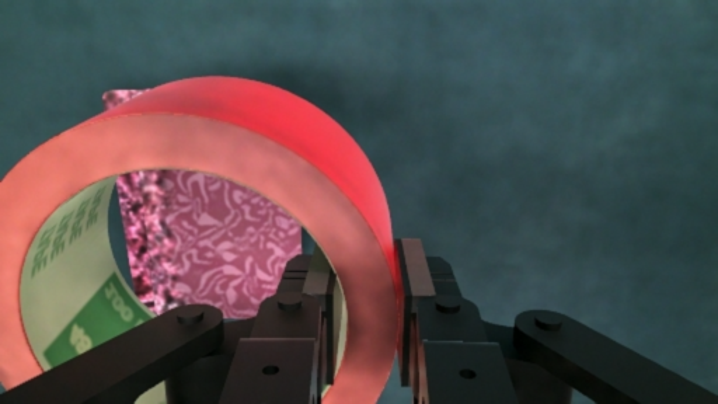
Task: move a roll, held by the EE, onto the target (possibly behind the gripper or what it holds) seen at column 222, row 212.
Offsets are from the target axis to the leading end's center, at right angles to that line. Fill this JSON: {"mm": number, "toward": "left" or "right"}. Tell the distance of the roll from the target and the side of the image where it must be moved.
{"mm": 10.3, "toward": "left"}
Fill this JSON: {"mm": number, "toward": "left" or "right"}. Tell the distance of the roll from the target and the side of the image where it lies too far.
{"mm": 10.3, "toward": "right"}
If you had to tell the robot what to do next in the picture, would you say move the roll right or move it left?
I'd say move it left.
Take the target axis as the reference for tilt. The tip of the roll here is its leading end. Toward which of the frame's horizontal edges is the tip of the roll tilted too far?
Toward the top edge
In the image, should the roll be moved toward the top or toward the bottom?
Bottom
